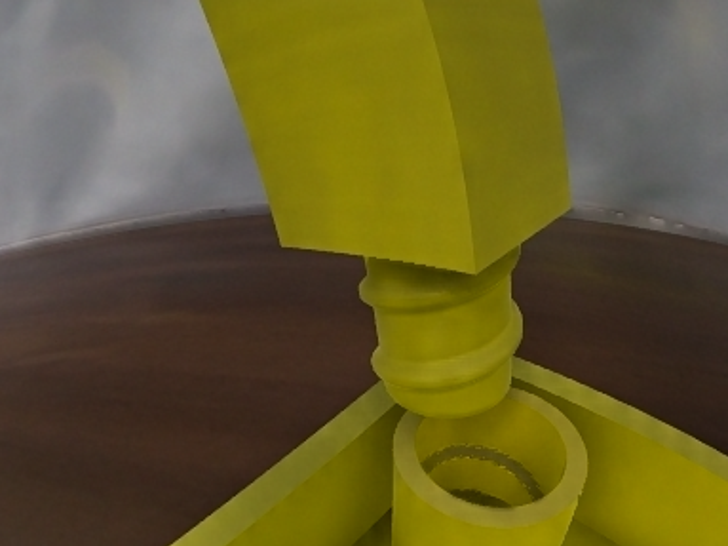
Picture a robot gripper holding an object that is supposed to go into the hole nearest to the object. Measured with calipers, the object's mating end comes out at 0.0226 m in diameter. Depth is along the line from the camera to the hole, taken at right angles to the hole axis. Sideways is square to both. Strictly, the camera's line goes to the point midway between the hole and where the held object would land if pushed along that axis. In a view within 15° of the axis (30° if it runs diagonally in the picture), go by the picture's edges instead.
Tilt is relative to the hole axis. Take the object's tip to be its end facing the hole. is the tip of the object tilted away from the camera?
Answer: no
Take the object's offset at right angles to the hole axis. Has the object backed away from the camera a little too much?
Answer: Yes
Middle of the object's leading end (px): [447, 380]
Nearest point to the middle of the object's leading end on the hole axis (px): [496, 409]
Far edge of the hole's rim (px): [494, 396]
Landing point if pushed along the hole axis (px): [446, 415]
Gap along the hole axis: 7.0 mm
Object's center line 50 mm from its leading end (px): [390, 38]
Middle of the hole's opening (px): [491, 445]
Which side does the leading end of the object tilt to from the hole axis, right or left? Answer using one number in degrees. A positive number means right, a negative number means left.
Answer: 4
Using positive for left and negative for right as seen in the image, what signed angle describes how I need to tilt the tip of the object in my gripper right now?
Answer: 4°
